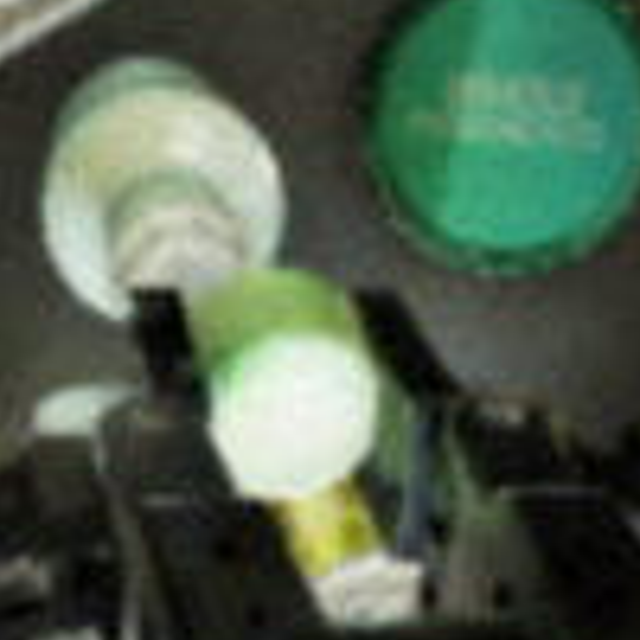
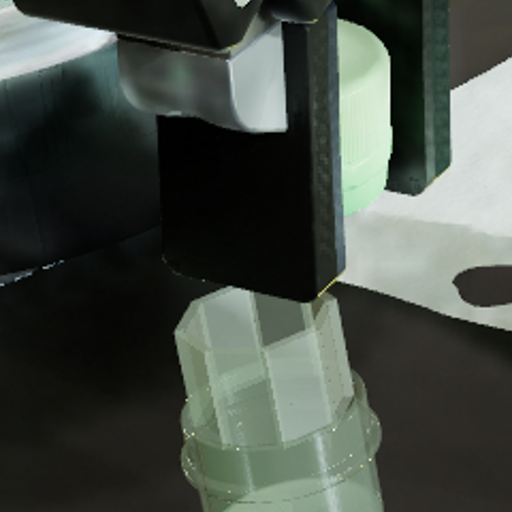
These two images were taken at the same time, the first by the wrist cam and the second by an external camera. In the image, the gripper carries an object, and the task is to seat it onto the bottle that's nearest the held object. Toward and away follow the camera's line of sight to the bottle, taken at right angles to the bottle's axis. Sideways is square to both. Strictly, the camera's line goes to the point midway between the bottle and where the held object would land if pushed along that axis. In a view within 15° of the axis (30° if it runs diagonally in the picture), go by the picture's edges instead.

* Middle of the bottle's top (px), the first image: (190, 300)
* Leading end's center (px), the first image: (263, 351)
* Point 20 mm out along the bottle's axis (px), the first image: (202, 341)
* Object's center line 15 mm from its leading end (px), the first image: (283, 407)
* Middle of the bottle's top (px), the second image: (255, 315)
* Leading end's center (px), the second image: (287, 177)
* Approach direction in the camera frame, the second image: [0.14, 0.87, 0.47]
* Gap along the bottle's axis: 15.3 mm
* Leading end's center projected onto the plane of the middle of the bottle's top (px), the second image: (307, 284)
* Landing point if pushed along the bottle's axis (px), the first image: (249, 320)
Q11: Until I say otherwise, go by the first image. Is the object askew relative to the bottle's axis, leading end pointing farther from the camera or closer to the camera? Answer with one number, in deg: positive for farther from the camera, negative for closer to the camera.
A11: -10
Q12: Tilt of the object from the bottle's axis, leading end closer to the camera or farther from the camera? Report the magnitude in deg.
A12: Closer, 10°
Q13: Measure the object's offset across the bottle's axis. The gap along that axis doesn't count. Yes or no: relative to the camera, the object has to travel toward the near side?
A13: Yes
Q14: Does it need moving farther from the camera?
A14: No.
